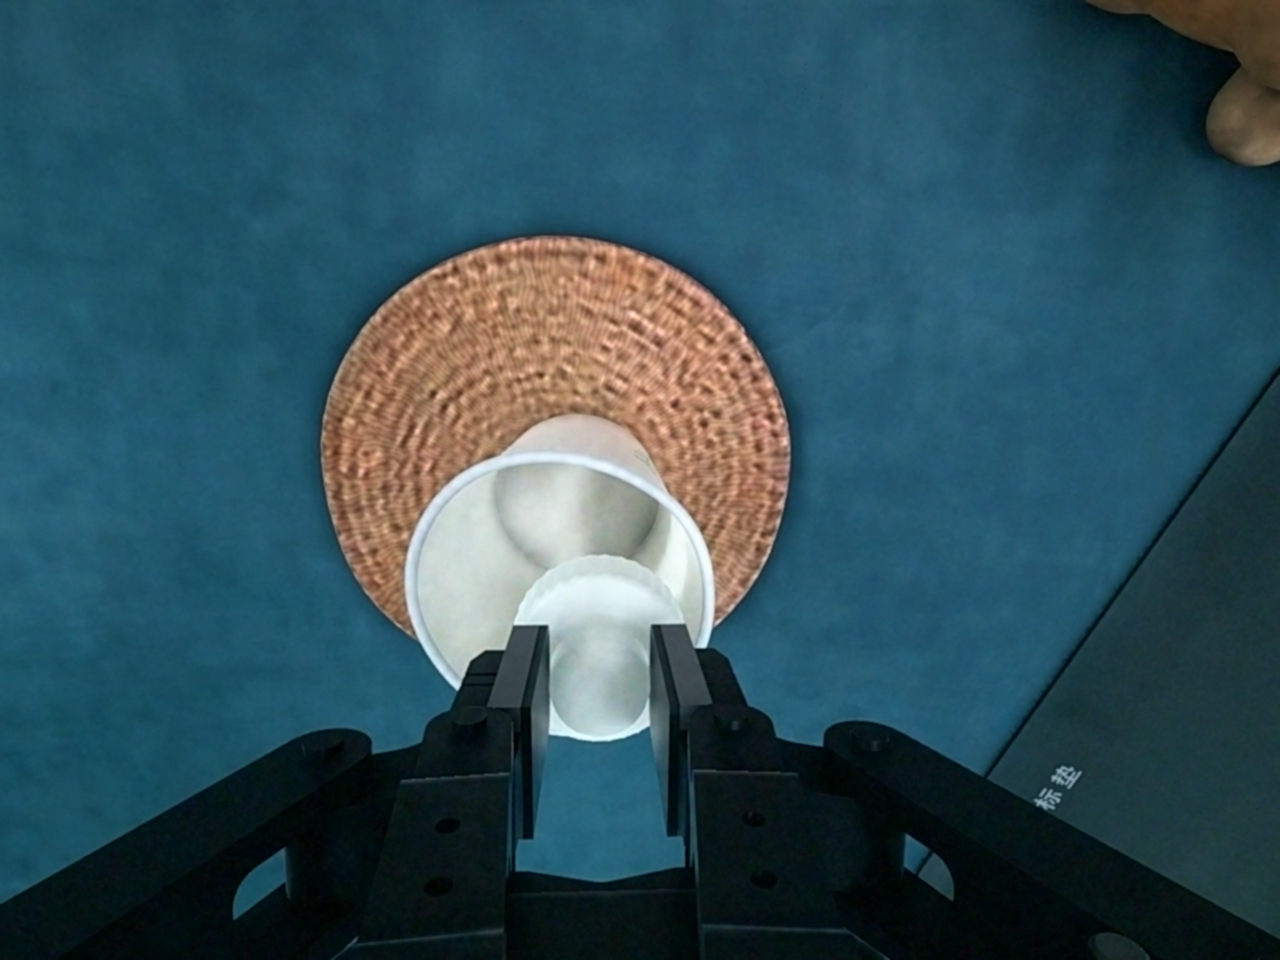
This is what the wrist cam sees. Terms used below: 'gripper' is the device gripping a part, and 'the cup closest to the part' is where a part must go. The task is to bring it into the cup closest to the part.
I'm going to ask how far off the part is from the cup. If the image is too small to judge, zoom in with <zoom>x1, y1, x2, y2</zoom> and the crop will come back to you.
<zoom>340, 270, 1010, 940</zoom>
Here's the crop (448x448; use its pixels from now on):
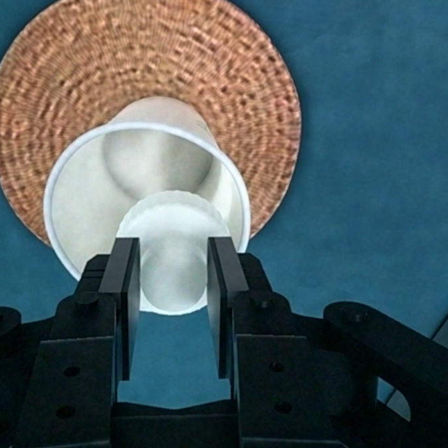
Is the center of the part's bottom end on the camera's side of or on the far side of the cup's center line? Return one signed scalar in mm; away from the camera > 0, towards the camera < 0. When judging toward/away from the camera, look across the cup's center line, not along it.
+3.7
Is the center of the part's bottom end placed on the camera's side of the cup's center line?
no
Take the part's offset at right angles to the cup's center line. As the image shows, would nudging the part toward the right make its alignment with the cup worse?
Yes
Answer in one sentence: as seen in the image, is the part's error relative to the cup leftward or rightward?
Its error is rightward.
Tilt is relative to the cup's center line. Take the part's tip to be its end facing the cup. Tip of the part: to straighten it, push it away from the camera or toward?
Toward
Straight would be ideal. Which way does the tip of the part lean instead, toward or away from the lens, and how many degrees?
Away from the lens, 7°
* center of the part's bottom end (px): (173, 245)
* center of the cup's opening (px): (146, 222)
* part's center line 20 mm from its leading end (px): (173, 270)
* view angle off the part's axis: 22 degrees
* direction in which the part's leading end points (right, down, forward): [-0.05, -0.18, 0.98]
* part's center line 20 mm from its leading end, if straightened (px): (172, 277)
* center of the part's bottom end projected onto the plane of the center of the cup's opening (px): (173, 233)
